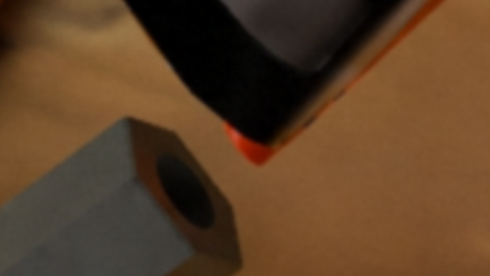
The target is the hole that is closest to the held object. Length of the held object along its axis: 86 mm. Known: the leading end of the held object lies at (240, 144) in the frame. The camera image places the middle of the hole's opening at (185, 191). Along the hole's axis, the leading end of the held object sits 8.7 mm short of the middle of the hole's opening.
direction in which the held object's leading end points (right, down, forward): [-0.71, 0.66, 0.23]
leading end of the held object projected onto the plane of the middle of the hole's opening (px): (182, 186)
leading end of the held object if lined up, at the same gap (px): (243, 148)

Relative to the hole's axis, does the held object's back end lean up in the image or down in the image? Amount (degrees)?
6 degrees up

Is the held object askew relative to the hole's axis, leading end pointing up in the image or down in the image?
down

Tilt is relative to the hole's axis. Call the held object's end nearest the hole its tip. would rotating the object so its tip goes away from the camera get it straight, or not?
yes

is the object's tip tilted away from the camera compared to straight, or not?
no

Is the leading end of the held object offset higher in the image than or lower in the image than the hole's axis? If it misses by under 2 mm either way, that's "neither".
neither

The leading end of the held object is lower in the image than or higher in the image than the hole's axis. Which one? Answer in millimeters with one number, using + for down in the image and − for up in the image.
-1
